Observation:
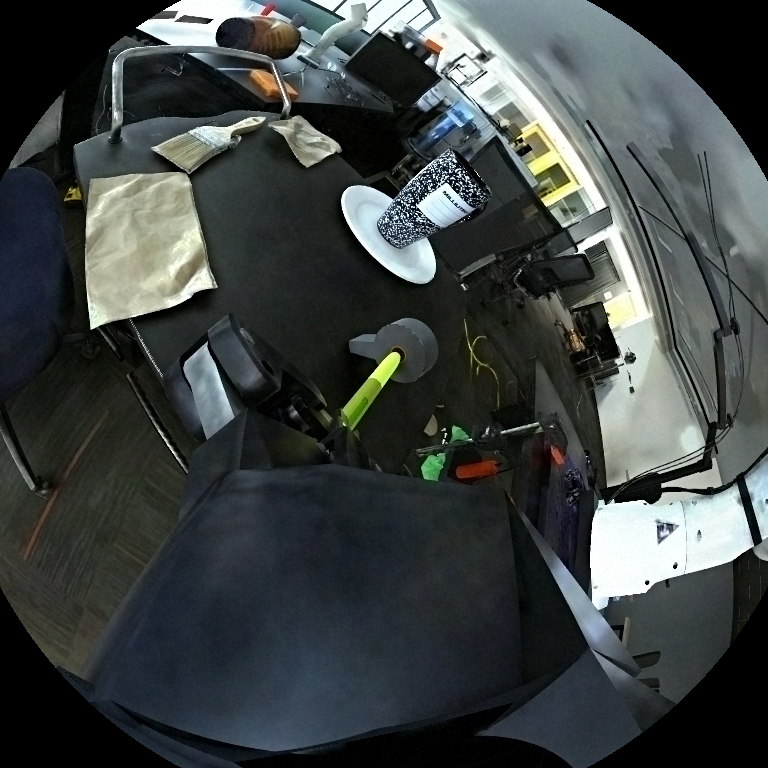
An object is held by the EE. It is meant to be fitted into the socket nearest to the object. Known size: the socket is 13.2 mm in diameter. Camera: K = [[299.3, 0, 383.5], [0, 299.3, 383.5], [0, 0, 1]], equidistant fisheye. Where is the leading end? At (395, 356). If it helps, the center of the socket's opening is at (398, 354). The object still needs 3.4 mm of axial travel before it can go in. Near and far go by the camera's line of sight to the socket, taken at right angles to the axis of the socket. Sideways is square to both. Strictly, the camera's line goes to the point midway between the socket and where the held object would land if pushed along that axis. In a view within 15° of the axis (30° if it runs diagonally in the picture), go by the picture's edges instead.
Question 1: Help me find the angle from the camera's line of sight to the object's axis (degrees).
31

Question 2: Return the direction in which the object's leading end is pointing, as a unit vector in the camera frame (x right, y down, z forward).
[0.35, -0.48, 0.81]

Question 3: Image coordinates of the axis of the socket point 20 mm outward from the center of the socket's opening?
(385, 362)

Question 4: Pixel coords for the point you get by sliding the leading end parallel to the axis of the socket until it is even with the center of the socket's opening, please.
(397, 355)

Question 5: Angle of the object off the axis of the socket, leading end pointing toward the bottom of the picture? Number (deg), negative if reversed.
-10

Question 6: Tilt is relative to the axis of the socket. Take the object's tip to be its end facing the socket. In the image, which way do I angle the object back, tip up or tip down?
Tip down

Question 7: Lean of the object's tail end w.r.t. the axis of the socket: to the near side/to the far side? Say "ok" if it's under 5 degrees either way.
near side
